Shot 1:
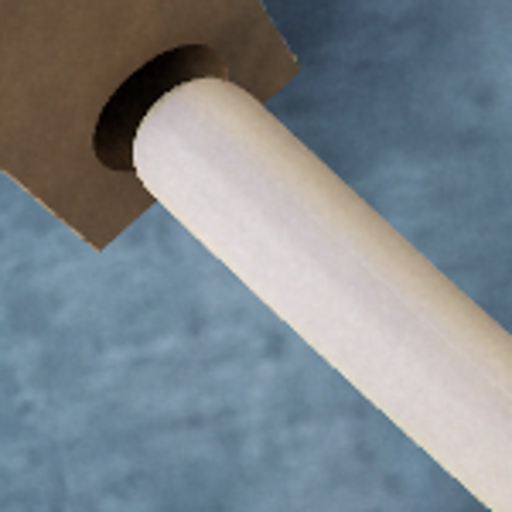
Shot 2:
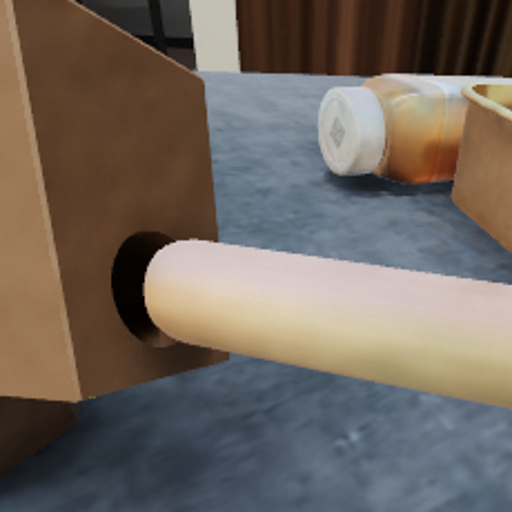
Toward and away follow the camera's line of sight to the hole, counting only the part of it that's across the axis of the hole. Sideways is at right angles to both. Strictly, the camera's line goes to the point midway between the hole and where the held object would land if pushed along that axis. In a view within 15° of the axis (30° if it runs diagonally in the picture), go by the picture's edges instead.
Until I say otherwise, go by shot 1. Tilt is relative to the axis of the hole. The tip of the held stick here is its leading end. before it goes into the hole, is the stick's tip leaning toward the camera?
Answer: yes
